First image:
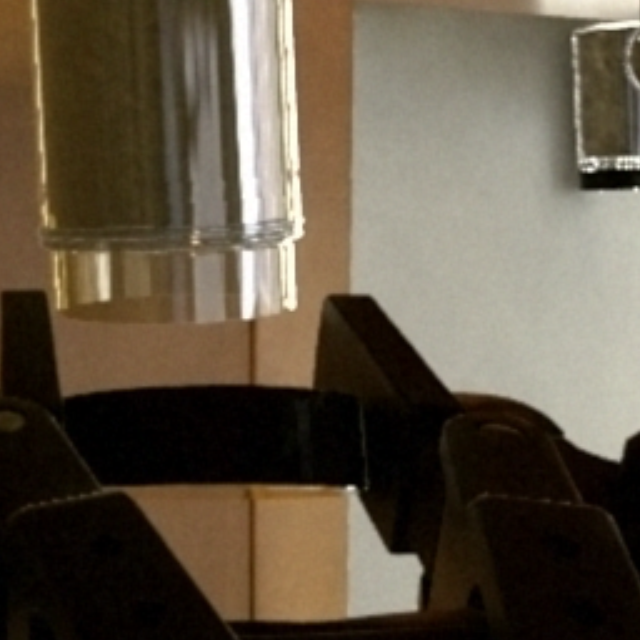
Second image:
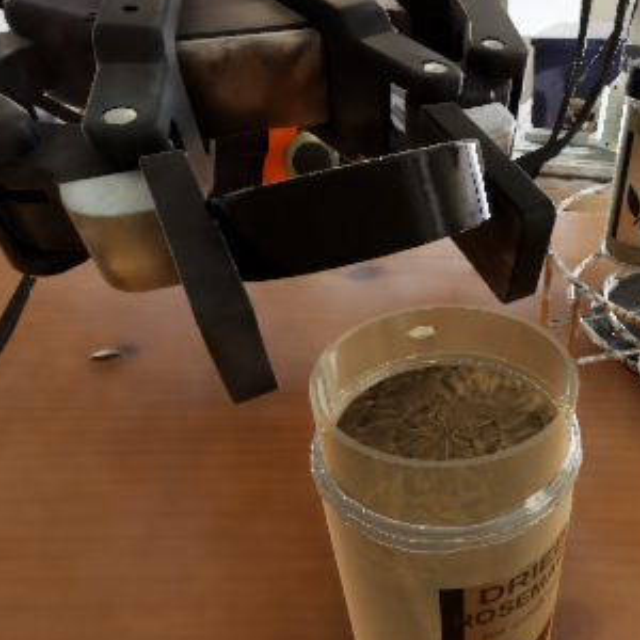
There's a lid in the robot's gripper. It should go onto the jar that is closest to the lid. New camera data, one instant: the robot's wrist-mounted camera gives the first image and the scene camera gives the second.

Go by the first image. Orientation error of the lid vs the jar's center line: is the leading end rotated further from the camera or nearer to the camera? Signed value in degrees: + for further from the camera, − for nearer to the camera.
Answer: +19
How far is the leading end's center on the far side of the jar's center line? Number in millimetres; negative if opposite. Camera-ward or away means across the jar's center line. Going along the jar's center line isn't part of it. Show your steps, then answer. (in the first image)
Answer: The first image: leading end at (199, 405), jar at (172, 307)
The second image: leading end at (366, 242), jar at (445, 369)
Let g be the gap along the axis, d the offset away from the first image's camera, and s the offset to the right in the first image
s ≈ 3.4 mm
In the first image it looks 14.3 mm out along the axis: 0.99 g - 0.13 d = 14.3
In the second image it looks -12.9 mm across the axis (right is positive): 0.61 d + 0.79 s = -12.9
Solving: g = 11.1 mm, d = -25.6 mm
Answer: -25.6
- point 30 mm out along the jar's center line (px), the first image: (181, 484)
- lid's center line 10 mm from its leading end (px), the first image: (202, 477)
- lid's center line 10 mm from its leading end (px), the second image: (348, 183)
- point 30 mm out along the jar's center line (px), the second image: (439, 169)
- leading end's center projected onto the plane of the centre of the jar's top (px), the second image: (372, 299)
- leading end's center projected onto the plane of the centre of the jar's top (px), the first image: (195, 329)
